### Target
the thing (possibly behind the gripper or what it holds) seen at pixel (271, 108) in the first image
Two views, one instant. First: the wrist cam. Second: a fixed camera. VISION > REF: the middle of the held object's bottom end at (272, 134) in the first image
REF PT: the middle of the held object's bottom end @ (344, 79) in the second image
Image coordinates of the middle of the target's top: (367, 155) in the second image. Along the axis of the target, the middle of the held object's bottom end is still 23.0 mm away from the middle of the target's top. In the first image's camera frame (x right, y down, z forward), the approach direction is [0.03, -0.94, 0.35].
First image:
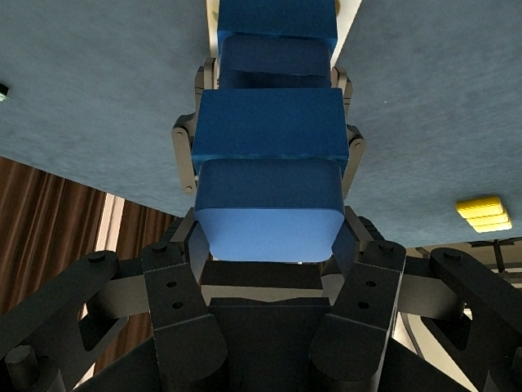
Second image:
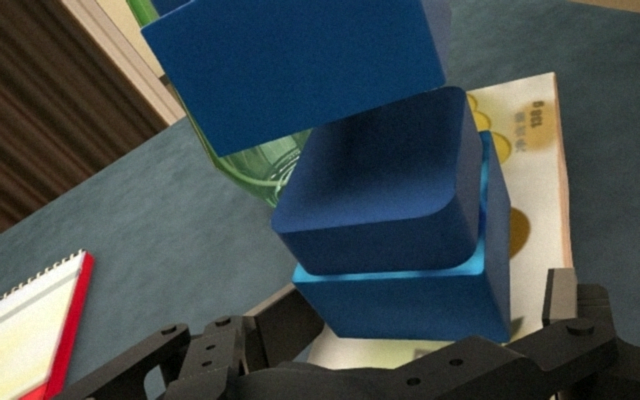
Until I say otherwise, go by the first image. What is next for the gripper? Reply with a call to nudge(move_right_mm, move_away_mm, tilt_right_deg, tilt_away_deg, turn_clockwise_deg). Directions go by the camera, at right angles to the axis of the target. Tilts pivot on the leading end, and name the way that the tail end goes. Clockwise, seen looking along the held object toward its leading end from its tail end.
nudge(-0.7, 9.1, 0, 9, 6)
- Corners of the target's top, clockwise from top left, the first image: (216, 69), (336, 76), (312, 137), (222, 132)
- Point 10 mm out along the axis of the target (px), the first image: (271, 123)
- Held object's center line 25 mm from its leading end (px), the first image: (271, 174)
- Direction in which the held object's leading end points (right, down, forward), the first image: [0.03, -0.87, 0.50]
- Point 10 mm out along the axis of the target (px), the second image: (354, 130)
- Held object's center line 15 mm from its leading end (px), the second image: (323, 31)
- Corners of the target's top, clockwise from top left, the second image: (314, 120), (468, 79), (453, 212), (261, 234)
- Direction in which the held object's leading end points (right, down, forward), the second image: [0.41, 0.79, 0.45]
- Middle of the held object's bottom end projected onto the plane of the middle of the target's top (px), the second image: (372, 137)
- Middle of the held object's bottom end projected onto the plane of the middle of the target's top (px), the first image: (272, 98)
